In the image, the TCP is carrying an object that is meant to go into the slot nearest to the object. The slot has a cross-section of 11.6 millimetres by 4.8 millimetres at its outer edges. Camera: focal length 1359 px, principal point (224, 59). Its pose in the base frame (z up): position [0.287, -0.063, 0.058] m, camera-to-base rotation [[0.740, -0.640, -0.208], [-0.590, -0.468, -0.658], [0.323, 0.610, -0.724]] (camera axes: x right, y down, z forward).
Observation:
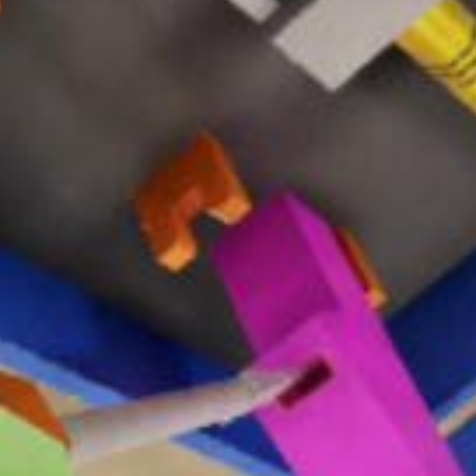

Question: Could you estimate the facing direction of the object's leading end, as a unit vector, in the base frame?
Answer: [-0.02, -0.88, -0.47]
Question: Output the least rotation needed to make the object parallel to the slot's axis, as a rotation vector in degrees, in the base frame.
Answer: [0, 0, 1]
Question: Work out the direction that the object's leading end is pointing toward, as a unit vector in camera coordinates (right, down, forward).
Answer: [0.36, 0.14, 0.92]
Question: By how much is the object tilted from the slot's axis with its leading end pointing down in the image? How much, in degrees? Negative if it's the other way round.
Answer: 0
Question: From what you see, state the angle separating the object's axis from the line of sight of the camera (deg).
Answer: 19°
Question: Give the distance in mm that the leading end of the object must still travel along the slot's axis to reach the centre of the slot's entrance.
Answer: 2 mm
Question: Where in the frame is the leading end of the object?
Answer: (283, 384)
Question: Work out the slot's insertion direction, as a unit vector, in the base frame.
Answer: [0.00, -0.88, -0.47]
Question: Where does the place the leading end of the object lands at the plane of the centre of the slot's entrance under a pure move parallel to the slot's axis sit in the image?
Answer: (287, 383)
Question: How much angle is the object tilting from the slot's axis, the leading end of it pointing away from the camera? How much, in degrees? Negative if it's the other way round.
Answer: 1
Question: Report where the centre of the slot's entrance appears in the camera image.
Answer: (302, 381)
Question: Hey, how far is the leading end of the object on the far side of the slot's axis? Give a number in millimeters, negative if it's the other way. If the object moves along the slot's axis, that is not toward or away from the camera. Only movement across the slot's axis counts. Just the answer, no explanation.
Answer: 3
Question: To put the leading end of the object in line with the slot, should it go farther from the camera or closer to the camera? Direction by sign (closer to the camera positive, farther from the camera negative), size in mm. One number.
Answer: 3
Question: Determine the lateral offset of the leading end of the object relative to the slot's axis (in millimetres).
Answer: 3 mm
